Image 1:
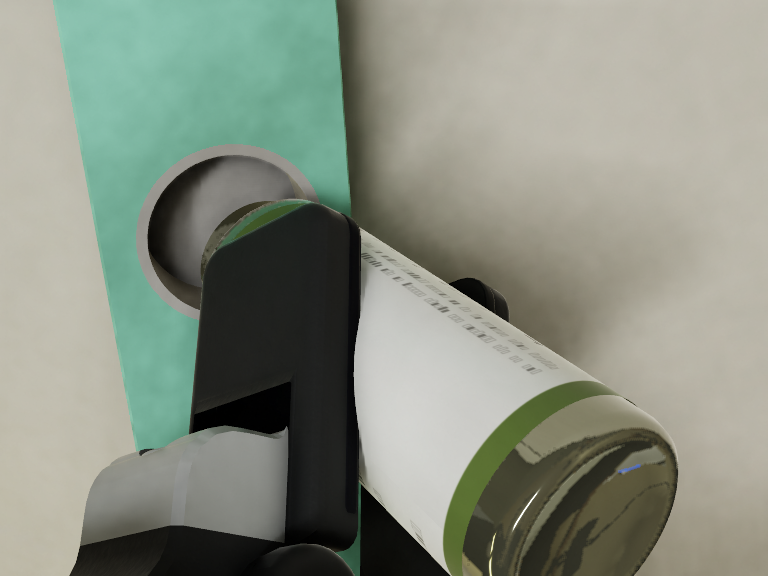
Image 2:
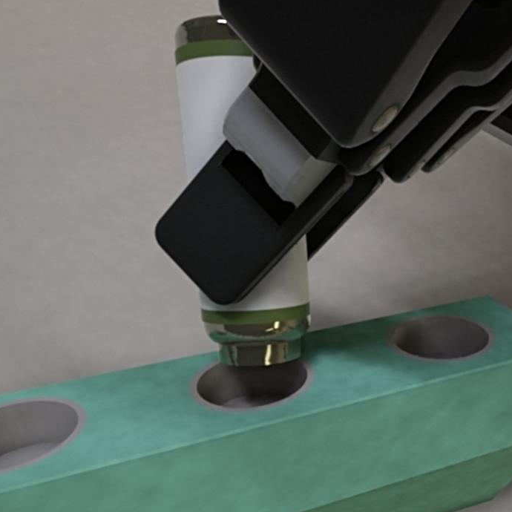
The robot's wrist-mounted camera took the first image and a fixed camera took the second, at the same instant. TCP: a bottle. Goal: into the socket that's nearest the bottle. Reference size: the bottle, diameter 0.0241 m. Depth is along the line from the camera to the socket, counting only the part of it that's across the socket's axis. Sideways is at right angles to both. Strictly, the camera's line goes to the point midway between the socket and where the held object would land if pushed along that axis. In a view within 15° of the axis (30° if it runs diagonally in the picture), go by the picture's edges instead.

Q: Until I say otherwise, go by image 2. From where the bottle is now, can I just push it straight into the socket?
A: Not yet. Tilt the bottle's back end 3 deg left and 15 deg to the near side, pivoting on its leading end. Move the bottle 2 mm left and 3 mm to the near side. Then push it straight in.
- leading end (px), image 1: [258, 260]
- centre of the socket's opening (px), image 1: [233, 237]
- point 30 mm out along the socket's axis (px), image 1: [278, 314]
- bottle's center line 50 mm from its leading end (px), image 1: [471, 433]
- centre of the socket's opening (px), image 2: [252, 378]
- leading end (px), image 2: [260, 356]
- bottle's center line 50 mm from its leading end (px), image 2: [241, 127]
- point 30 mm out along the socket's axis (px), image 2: [234, 251]
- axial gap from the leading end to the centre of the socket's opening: 4 mm
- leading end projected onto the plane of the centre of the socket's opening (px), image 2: [262, 370]
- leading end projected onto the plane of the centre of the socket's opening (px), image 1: [253, 252]
